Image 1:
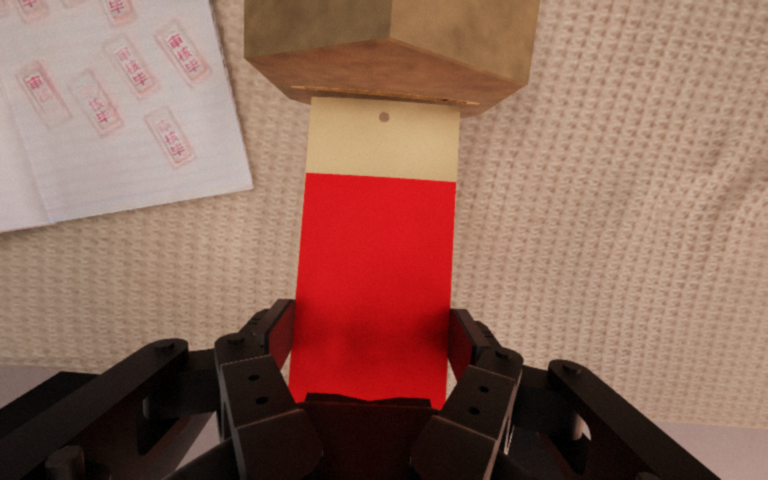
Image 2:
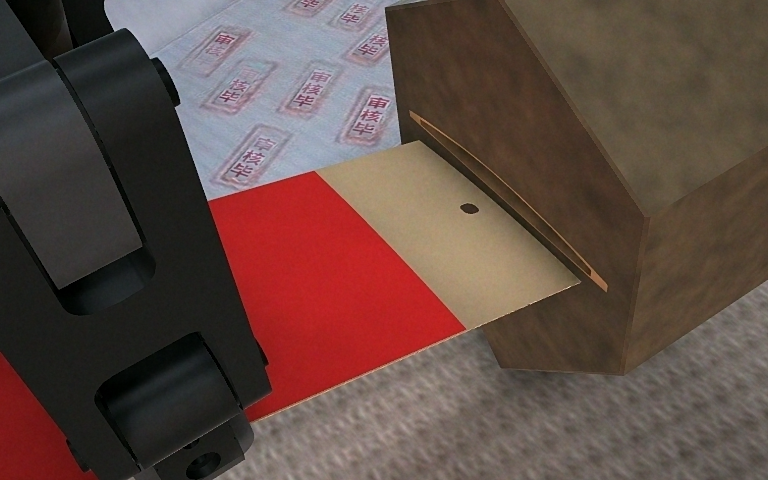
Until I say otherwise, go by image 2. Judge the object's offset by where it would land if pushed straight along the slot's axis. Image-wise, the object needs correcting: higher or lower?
Higher
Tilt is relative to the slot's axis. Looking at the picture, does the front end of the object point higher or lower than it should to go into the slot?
lower
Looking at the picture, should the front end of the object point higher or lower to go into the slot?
higher
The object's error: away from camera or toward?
Away from the camera.
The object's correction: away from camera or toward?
Toward the camera.
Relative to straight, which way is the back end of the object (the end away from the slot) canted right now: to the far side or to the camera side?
Camera side
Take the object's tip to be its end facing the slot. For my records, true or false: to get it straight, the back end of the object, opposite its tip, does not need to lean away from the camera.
False
